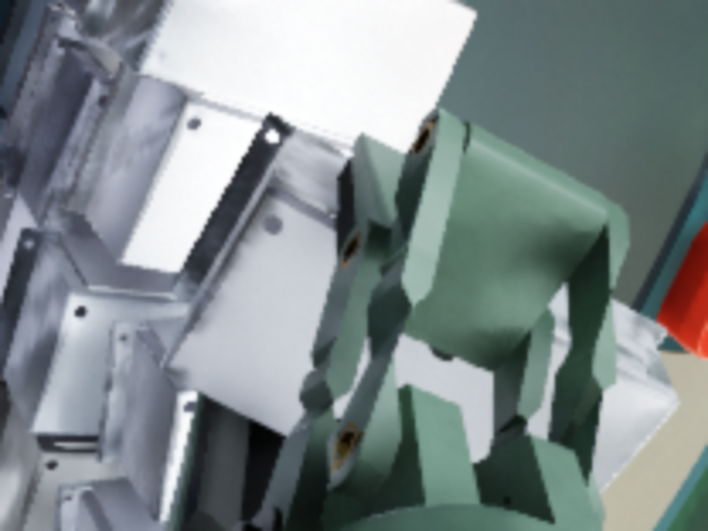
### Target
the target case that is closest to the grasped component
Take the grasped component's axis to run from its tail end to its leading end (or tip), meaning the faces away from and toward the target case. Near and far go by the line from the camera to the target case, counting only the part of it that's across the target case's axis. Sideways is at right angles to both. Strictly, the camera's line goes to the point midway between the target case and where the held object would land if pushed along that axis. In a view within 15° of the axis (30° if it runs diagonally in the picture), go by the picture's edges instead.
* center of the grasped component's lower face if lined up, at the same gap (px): (431, 341)
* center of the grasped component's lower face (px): (420, 316)
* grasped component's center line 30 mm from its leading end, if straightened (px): (501, 385)
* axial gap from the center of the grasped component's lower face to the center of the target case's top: 68.4 mm
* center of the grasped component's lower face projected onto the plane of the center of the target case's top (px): (282, 195)
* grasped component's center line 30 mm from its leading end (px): (418, 387)
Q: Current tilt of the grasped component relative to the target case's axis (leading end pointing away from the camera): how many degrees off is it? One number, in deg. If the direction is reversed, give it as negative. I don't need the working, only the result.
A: 31
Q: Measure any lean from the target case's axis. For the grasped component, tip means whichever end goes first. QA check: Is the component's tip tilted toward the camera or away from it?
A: The tip is tilted 31° away from the camera.
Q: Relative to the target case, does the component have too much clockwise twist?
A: Yes.
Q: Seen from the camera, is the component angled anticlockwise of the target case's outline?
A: No
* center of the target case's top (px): (295, 219)
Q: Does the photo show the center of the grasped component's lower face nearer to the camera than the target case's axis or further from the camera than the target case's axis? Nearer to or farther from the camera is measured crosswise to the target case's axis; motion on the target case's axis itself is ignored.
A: nearer
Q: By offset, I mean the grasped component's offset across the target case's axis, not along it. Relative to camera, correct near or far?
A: Far
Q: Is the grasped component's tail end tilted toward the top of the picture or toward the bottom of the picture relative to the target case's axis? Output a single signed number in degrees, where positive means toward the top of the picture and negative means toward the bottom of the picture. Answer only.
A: -22
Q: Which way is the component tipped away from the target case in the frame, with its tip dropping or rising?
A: rising
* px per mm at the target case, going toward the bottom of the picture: 3.3
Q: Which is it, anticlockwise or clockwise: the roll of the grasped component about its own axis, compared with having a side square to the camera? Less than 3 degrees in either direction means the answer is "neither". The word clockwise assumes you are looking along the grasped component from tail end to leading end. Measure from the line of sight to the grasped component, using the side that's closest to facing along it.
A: clockwise
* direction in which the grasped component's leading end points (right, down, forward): [0.12, -0.25, 0.96]
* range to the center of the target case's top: 27.4 cm
